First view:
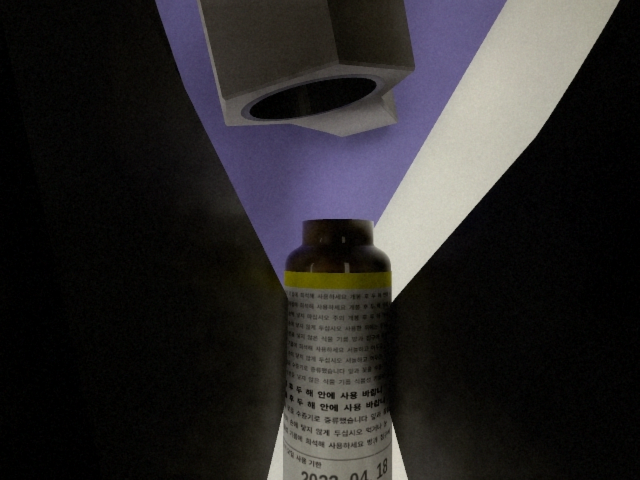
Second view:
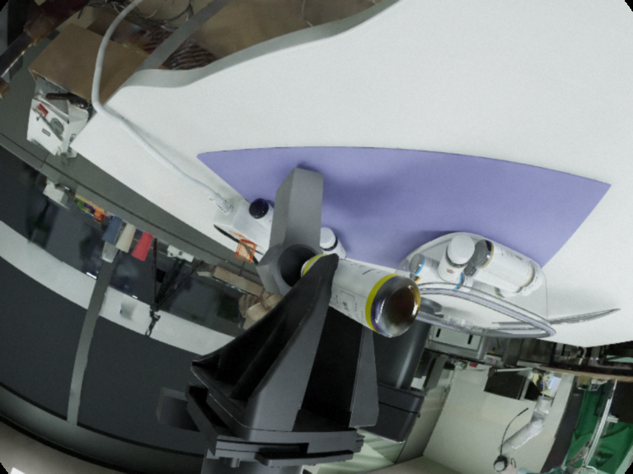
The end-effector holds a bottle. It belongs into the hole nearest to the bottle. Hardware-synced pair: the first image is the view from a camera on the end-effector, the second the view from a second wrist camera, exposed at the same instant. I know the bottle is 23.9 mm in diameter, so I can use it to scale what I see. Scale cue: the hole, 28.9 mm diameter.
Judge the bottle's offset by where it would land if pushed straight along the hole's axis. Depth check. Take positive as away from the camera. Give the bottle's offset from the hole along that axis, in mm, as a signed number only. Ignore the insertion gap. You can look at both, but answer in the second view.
-1.3
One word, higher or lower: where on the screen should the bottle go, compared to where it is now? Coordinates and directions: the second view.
higher
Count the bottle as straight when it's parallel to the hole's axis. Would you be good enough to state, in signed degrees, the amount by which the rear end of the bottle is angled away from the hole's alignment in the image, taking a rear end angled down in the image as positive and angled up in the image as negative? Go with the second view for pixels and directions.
+12.9°
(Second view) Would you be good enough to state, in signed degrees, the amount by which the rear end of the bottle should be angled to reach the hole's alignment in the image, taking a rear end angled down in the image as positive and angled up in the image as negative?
-12.9°
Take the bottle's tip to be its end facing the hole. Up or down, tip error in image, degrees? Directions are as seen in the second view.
Up 12.9°
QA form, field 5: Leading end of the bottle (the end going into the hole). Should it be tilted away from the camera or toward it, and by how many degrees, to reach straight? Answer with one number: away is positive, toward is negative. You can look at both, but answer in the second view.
7.1°
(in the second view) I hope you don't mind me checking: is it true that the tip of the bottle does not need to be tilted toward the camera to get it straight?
Yes
